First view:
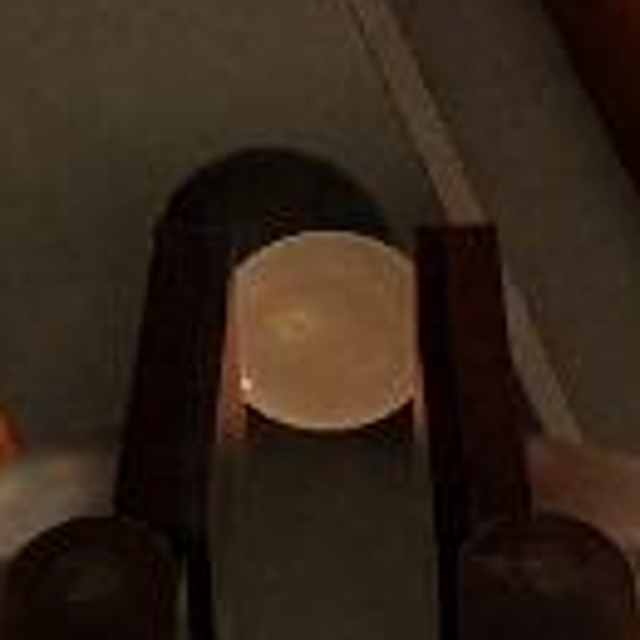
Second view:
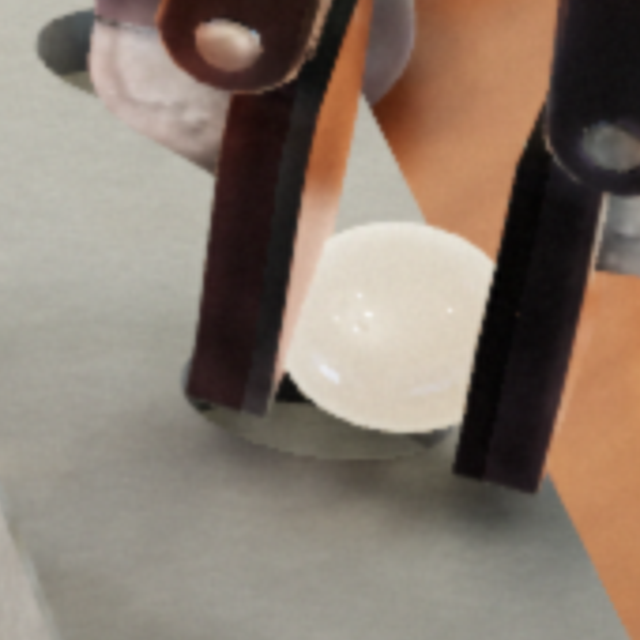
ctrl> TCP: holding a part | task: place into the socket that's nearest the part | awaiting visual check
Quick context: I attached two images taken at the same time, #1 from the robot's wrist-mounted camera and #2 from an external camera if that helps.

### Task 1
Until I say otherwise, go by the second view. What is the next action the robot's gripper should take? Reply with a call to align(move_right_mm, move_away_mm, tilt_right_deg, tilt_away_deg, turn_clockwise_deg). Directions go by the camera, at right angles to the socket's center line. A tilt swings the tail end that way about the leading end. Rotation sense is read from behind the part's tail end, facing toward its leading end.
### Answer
align(-5.4, 2.6, 0, 21, 0)
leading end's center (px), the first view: (327, 303)
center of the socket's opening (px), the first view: (269, 266)
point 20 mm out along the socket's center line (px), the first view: (244, 332)
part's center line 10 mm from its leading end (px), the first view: (325, 376)
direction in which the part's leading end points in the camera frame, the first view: [0.06, -0.59, 0.81]
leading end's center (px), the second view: (392, 362)
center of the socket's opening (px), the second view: (318, 396)
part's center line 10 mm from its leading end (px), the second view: (407, 277)
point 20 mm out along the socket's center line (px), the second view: (356, 173)
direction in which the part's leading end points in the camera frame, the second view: [-0.15, 0.70, 0.70]
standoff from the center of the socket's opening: 5.3 mm
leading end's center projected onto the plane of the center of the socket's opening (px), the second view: (382, 421)
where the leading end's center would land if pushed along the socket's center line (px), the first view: (331, 287)
